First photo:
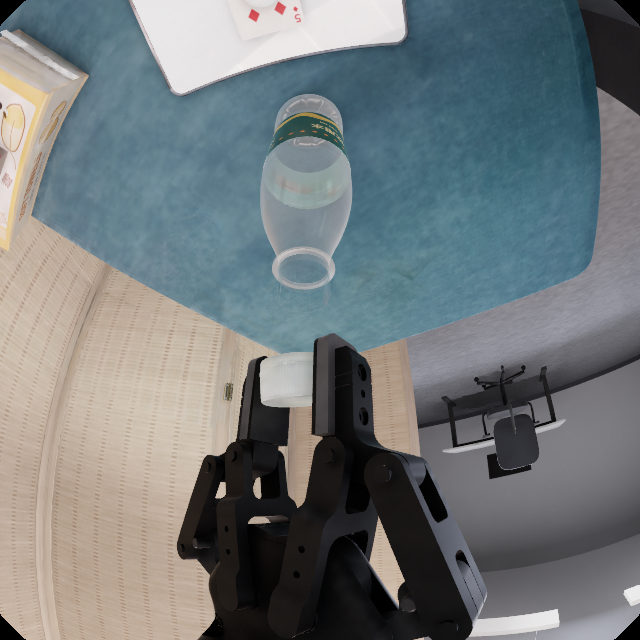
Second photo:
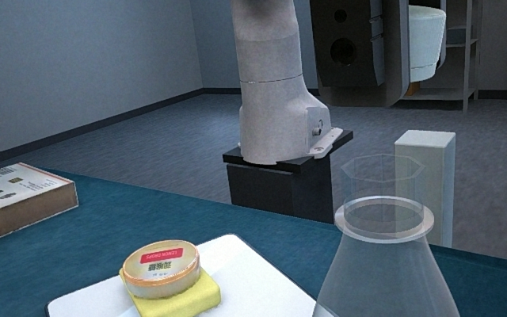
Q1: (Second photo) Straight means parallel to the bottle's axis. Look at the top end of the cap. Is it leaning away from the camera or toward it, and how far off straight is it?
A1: Toward the camera, 4 degrees

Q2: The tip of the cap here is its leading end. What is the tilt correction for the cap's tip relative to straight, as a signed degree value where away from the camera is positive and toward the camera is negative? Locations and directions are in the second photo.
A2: -4°

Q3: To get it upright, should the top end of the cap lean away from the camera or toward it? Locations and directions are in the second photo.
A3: away

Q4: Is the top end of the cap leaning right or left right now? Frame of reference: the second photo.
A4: Right

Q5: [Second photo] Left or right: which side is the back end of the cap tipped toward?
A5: Right

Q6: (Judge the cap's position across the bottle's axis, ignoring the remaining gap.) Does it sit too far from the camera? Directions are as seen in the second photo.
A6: No.
